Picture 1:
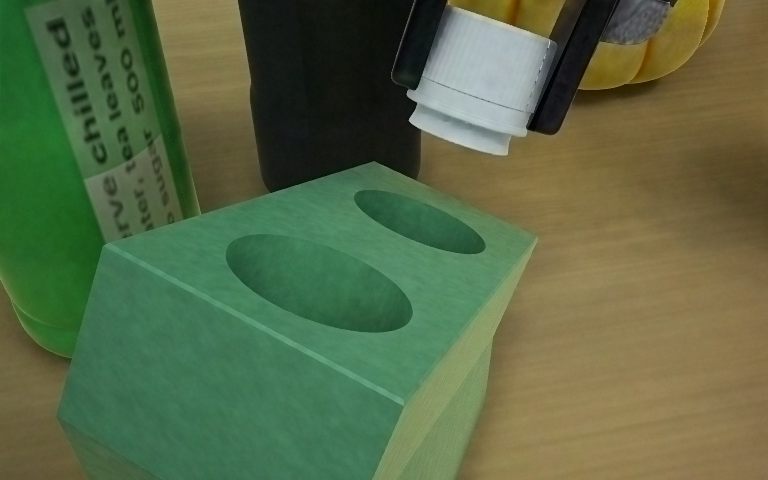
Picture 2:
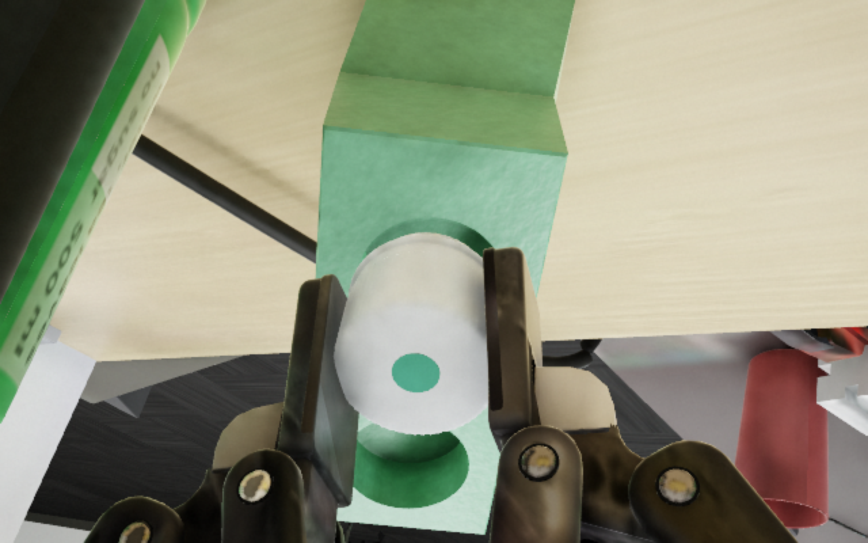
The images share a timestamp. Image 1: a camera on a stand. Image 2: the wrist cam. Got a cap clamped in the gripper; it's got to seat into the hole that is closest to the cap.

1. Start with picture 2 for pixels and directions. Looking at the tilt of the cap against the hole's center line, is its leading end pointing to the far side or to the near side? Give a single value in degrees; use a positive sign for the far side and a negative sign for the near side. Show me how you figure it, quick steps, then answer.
Leading end at (427, 287)
20 mm back along its center line: (419, 344)
If it were straight, that would be at (425, 348)
The difference has a component of 3.3 px to the near side
At about 4.31 px/mm, that's 3.3 / 4.31 = 0.8 mm
Its tail end leans asin(0.8 / 20) = 2° that way, so its leading end points to the far side
=> +2

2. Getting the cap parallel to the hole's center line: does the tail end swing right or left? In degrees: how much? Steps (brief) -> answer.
Leading end at (427, 287)
20 mm back along its center line: (419, 344)
If it were straight, that would be at (425, 348)
The difference has a component of 5.5 px left
At about 5.43 px/mm, that's 5.5 / 5.43 = 1.0 mm
Its tail end leans asin(1.0 / 20) = 3° that way, so its leading end points right
=> right, 3°

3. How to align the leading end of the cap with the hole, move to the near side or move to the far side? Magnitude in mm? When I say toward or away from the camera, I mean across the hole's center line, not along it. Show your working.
Picture 2: leading end at (427, 287), hole at (430, 281)
Picture 1: leading end at (457, 137), hole at (420, 220)
Let g be the gap along the axis, d the offset away from picture 2's camera, and s the offset to the right in picture 2
s ≈ -0.6 mm
In picture 2 it looks 1.2 mm out along the axis: 0.55 g + 0.83 d = 1.2
In picture 1 it looks 22.3 mm out along the axis: 0.96 g - 0.27 d - 0.03 s = 22.3
Solving: g = 19.9 mm, d = -11.7 mm
=> far side, 11.7 mm
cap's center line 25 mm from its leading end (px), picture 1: (493, 37)
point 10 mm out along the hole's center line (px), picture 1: (435, 182)
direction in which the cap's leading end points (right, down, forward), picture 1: [-0.31, 0.91, 0.27]
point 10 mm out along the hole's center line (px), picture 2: (429, 306)
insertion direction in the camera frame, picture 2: [0.02, -0.54, 0.84]
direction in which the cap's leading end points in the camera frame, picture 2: [0.07, -0.51, 0.86]
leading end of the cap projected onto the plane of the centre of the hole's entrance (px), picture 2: (430, 237)
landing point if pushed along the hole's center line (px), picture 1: (428, 210)

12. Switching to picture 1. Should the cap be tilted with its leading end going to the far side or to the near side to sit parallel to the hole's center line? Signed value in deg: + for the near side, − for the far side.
-3

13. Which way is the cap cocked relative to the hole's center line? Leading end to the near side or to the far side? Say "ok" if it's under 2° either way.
near side

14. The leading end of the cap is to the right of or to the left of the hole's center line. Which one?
right

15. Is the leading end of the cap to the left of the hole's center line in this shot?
no
